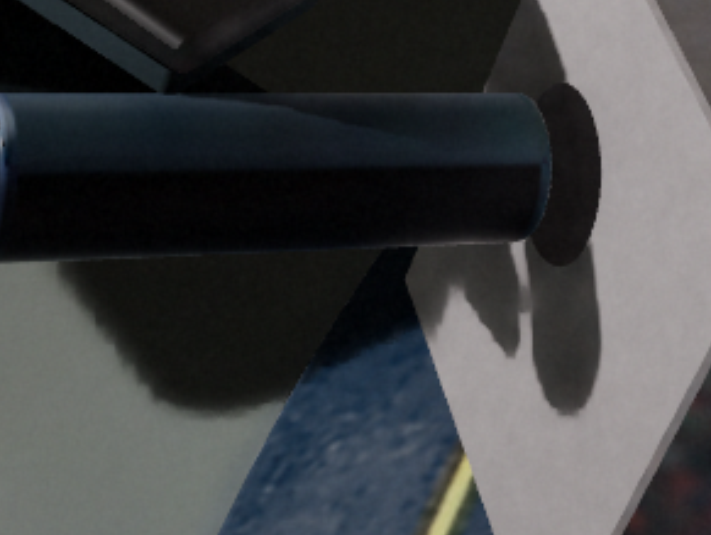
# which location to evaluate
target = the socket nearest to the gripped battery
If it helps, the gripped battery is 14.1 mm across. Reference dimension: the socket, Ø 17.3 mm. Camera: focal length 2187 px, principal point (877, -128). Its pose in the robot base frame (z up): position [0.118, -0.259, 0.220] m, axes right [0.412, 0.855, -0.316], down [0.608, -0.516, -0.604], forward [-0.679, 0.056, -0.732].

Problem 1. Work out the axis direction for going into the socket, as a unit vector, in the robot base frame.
[0.00, 0.70, -0.71]
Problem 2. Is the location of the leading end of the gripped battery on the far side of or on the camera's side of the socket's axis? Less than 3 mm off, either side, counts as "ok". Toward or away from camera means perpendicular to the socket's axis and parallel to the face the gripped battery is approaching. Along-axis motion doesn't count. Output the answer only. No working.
ok
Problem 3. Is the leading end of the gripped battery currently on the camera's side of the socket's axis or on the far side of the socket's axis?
far side
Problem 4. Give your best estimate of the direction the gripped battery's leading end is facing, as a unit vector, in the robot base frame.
[-0.01, 0.71, -0.71]
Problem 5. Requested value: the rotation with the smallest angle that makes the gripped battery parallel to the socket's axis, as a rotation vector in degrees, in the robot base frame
[0, 0, 0]
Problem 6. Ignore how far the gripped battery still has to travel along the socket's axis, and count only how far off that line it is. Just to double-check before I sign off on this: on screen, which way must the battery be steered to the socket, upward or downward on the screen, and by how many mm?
Downward, 0.7 mm
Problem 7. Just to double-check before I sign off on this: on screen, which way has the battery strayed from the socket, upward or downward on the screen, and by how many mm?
Upward, 0.7 mm
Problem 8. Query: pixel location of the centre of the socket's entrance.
(559, 174)
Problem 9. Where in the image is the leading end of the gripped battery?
(523, 166)
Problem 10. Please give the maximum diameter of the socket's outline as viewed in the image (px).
184 px
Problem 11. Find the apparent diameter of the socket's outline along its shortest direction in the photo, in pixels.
81 px
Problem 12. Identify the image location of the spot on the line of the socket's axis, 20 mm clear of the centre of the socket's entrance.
(357, 176)
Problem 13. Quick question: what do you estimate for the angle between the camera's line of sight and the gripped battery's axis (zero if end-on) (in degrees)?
65°
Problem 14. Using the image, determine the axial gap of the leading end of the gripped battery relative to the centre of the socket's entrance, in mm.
2.8 mm
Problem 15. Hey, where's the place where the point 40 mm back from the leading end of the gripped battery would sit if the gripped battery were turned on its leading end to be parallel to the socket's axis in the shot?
(91, 170)
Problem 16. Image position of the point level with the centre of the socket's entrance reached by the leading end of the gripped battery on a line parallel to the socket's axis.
(549, 166)
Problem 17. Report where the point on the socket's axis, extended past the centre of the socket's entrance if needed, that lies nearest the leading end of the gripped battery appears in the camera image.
(532, 174)
